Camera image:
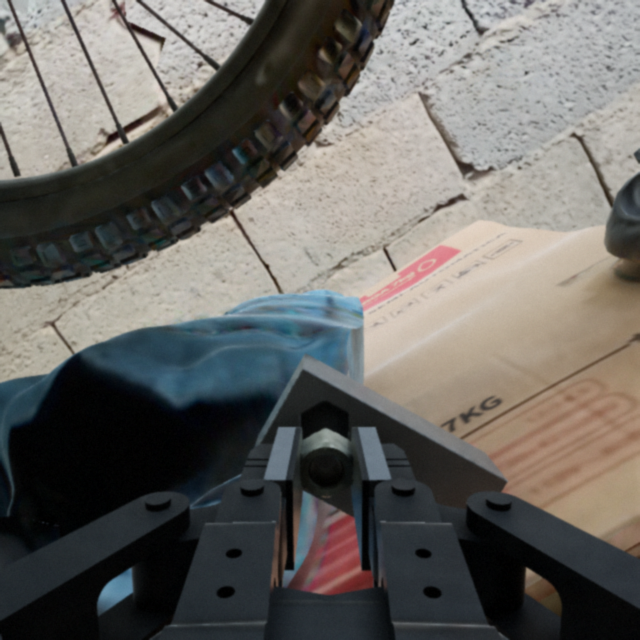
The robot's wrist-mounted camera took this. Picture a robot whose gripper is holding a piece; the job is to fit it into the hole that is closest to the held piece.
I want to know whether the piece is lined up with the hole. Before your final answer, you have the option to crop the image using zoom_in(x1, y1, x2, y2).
zoom_in(260, 330, 420, 490)
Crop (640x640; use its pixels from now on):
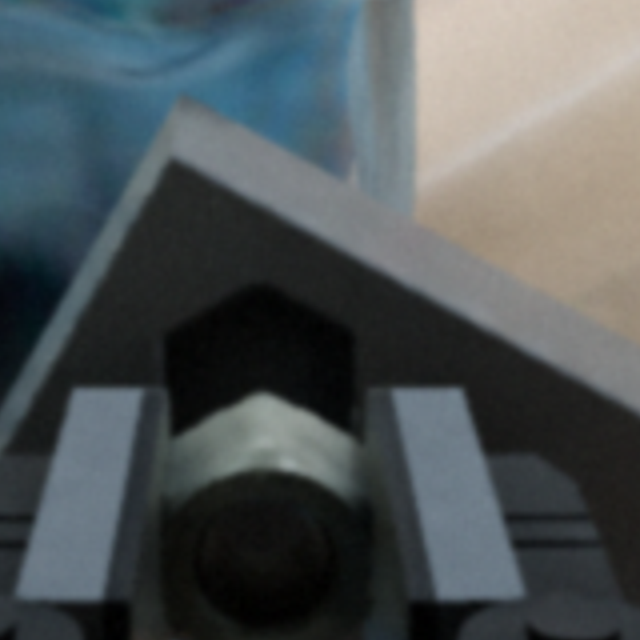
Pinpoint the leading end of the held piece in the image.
(263, 495)
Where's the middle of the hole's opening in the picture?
(258, 391)
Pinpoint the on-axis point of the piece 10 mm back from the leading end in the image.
(264, 560)
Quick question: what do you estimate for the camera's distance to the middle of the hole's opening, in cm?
18.9 cm
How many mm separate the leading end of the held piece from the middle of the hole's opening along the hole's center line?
28 mm
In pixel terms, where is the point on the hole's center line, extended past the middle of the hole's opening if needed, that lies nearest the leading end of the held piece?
(261, 519)
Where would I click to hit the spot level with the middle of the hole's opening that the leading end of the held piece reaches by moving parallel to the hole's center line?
(260, 370)
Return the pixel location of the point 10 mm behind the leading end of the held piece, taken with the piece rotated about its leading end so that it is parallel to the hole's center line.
(264, 550)
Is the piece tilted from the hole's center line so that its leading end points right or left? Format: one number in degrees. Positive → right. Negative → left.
0
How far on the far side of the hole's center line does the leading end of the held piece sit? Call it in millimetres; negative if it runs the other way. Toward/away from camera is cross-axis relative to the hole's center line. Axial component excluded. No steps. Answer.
-2
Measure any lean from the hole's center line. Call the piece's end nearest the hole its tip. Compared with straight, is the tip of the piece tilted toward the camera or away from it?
The tip is tilted 4° toward the camera.
